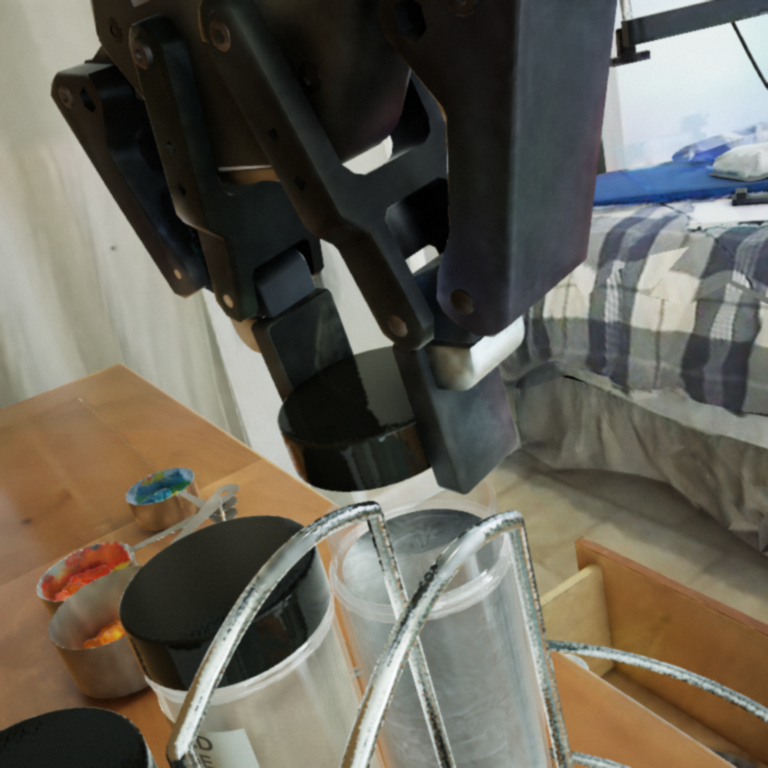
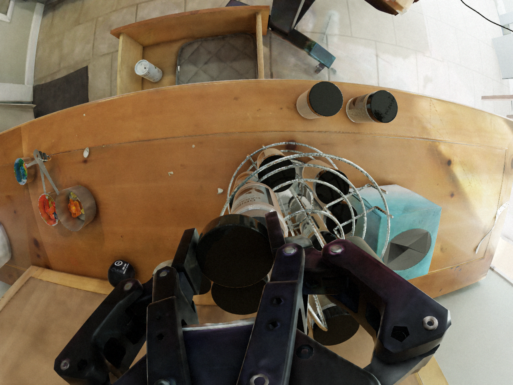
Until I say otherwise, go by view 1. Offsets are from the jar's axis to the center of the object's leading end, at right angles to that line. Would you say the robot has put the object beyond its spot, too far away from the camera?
Yes
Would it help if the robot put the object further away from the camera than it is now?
No
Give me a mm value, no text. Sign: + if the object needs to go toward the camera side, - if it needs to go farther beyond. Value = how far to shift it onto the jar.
13.9
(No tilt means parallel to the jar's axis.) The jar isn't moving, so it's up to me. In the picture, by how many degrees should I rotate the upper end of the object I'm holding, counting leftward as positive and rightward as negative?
-4°
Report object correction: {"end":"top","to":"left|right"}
{"end":"top","to":"right"}
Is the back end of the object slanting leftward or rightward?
It slants leftward.
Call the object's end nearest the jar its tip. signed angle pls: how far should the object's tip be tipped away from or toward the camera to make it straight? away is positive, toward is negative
-5°
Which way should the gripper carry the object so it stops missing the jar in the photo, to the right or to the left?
It should carry it to the right.
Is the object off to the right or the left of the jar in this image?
The left
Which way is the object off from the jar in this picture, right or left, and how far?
Left, 1.9 mm
